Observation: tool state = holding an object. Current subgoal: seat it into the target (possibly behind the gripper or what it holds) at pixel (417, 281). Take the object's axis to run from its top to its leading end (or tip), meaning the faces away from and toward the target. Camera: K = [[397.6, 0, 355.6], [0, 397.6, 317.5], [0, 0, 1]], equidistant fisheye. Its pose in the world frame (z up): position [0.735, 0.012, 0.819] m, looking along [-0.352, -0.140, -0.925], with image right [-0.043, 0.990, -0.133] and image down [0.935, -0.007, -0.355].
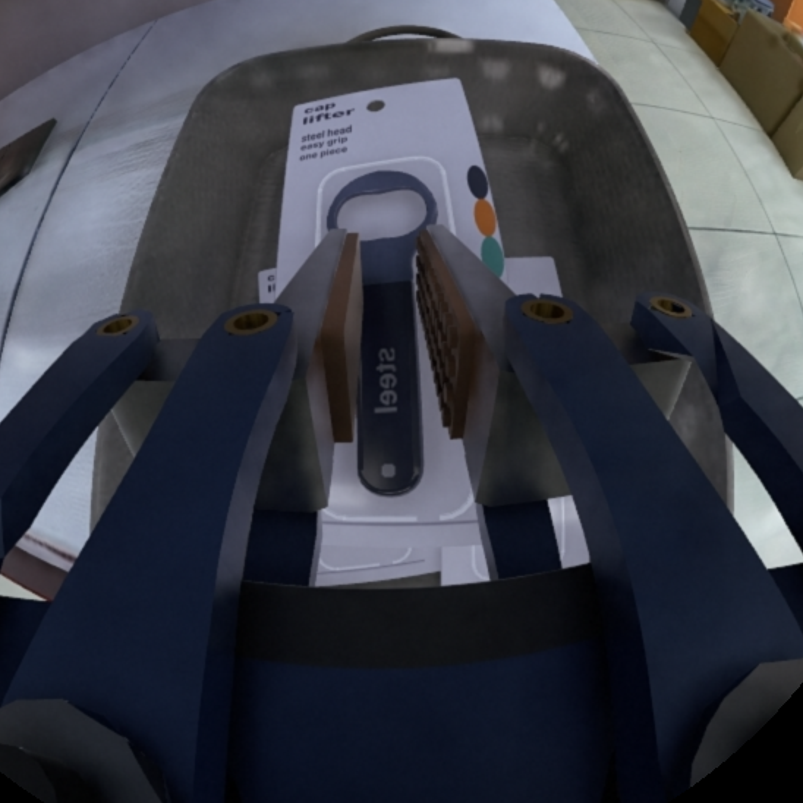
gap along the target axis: 15.1 mm
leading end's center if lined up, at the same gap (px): [418, 259]
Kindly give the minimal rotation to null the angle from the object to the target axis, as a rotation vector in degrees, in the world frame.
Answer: [-6, -2, 0]
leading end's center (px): [385, 260]
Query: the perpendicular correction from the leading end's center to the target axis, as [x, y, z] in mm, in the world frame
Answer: [-0.3, 9.8, 0.0]
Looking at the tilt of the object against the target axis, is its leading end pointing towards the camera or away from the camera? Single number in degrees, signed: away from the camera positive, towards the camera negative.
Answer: +2
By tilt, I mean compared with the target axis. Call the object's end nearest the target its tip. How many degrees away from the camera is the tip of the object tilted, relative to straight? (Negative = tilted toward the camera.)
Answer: 2°
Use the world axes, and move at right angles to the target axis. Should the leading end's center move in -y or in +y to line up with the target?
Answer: +y
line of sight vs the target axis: 26°
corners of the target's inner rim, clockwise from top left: [215, 68], [595, 54], [704, 670], [101, 651]
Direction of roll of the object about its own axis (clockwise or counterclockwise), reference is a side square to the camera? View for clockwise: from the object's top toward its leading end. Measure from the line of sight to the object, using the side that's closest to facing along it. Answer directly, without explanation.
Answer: clockwise
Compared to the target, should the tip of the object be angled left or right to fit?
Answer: Left.
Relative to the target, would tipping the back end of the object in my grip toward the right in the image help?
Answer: Yes
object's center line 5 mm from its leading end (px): [382, 252]
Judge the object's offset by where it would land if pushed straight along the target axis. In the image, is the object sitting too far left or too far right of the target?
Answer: Left
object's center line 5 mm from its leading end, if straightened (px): [384, 252]
